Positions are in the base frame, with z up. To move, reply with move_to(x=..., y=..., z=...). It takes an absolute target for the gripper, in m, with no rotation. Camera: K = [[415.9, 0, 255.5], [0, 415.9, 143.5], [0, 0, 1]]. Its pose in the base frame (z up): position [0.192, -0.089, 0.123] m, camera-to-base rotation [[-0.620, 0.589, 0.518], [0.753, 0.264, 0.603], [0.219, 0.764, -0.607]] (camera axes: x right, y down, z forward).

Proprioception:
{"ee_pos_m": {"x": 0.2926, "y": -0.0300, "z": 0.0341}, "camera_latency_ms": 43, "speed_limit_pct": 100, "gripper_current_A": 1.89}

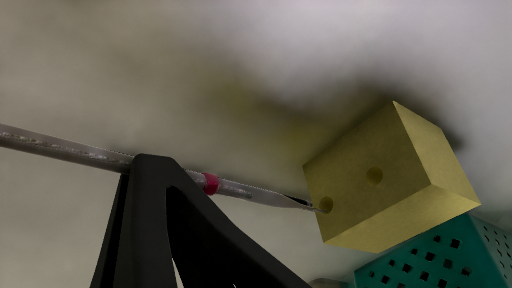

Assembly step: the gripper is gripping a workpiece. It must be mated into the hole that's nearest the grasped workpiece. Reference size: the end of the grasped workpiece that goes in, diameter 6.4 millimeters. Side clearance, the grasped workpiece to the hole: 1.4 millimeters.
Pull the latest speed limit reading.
100%
